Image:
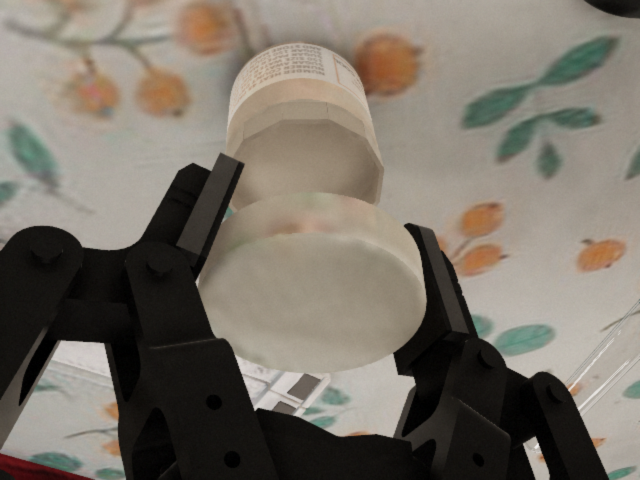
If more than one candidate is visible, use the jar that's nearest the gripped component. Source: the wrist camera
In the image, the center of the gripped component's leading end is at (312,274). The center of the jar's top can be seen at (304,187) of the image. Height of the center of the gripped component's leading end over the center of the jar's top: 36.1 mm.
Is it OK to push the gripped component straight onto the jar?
No. Tilt the gripped component's rear end 4° right, pivoting on its leading end. Then push it straight on.
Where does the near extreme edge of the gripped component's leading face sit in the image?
(305,191)
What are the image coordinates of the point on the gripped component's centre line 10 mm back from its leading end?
(311,305)
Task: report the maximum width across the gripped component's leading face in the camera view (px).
218
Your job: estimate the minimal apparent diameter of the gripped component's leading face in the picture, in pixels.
145
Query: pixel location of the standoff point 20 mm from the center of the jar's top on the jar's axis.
(308,232)
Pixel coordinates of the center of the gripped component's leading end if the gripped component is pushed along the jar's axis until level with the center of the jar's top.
(305,185)
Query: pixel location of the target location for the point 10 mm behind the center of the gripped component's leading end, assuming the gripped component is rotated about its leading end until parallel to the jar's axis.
(314,304)
